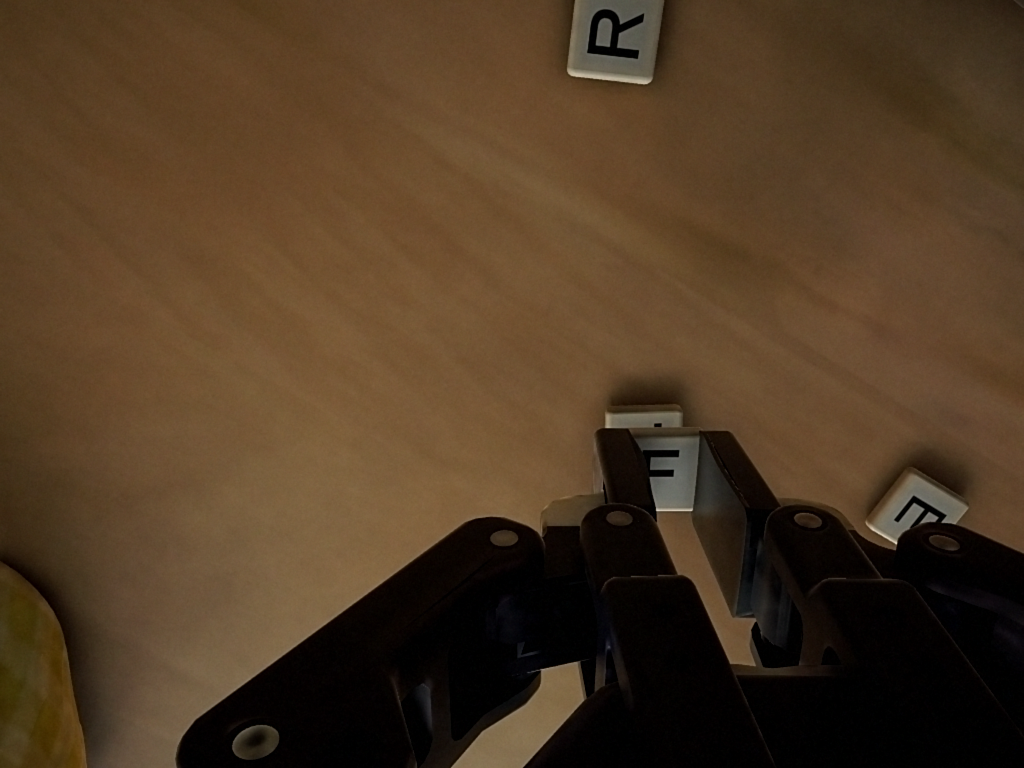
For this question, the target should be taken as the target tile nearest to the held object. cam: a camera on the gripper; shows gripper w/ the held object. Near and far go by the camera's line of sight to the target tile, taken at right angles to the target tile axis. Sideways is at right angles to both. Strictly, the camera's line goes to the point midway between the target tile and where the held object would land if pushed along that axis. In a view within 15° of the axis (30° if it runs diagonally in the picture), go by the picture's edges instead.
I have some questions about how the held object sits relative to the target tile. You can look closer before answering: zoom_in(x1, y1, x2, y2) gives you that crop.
zoom_in(530, 310, 740, 520)
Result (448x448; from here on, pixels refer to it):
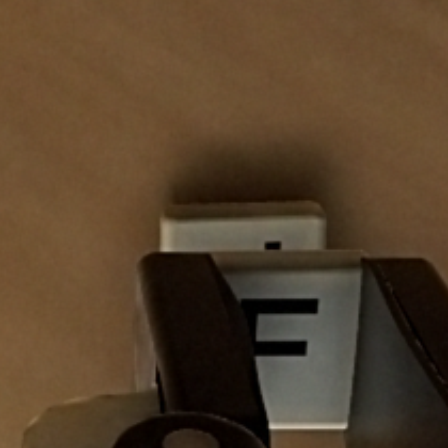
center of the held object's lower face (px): x=270, y=331
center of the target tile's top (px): x=244, y=288
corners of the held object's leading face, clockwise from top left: x=181, y=246, x=370, y=245, x=356, y=412, x=174, y=413
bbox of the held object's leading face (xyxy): [174, 245, 370, 413]
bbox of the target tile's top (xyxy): [162, 208, 329, 366]
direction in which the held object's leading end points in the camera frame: [0.00, -0.35, 0.94]
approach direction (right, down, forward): [0.00, -0.28, 0.96]
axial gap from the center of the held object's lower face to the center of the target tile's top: 23.4 mm
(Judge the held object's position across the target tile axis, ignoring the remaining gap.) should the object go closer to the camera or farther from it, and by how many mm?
farther from the camera, 4.4 mm
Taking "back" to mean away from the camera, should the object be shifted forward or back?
back
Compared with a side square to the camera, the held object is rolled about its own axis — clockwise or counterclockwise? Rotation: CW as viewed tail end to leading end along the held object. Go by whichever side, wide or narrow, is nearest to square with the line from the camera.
clockwise
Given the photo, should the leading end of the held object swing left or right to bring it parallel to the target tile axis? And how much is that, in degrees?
1.7° left
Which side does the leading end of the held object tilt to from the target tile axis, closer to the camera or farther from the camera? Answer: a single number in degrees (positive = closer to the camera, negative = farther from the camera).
+3.5
